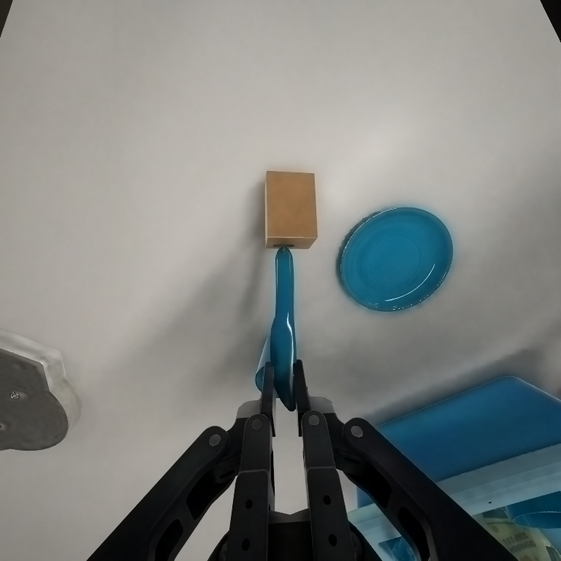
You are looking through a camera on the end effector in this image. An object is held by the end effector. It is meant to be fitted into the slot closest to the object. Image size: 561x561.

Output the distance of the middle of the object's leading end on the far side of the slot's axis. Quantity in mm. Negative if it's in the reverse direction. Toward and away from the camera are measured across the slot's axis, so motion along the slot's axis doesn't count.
0.7
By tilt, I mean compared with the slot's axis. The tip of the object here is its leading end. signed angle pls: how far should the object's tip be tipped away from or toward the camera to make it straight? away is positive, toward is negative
+4°
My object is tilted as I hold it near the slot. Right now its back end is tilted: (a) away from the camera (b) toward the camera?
a
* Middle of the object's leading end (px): [283, 247]
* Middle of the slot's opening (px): [283, 245]
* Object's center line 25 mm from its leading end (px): [284, 284]
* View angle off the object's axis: 76°
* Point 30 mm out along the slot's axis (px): [284, 290]
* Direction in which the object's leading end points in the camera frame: [-0.01, -1.00, 0.10]
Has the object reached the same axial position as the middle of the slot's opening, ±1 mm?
Yes
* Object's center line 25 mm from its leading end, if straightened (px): [284, 284]
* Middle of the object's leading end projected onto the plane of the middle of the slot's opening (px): [283, 246]
